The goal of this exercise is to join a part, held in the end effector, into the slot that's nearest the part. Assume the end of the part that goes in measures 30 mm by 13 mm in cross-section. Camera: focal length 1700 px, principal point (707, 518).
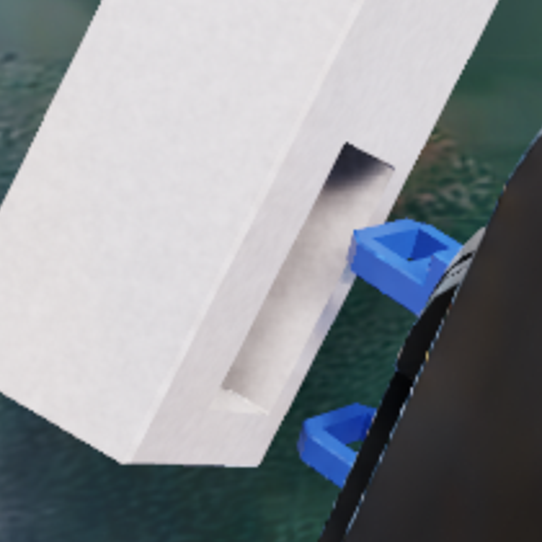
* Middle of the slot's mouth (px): (305, 284)
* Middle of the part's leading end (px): (350, 333)
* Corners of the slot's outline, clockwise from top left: (345, 141), (396, 167), (269, 415), (208, 409)
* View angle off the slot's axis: 67°
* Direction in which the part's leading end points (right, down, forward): [-0.79, -0.52, 0.32]
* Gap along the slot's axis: 0.19 cm
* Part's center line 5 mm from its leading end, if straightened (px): (385, 353)
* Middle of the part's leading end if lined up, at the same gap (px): (319, 292)
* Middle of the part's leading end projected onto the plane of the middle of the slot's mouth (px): (336, 326)

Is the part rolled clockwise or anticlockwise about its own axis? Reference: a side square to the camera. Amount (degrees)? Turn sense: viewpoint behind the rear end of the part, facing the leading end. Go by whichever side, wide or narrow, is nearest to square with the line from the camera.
Anticlockwise, 33°

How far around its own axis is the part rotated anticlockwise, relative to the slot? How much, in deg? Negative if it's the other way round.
+24

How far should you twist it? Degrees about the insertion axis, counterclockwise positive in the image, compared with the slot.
-24

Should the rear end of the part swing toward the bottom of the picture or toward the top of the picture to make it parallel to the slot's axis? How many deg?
Up, 4°

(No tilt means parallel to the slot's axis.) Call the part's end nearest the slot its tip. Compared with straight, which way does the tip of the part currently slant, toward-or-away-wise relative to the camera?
Away from the camera

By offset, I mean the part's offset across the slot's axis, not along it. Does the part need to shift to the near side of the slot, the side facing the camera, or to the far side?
near

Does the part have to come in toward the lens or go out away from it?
in
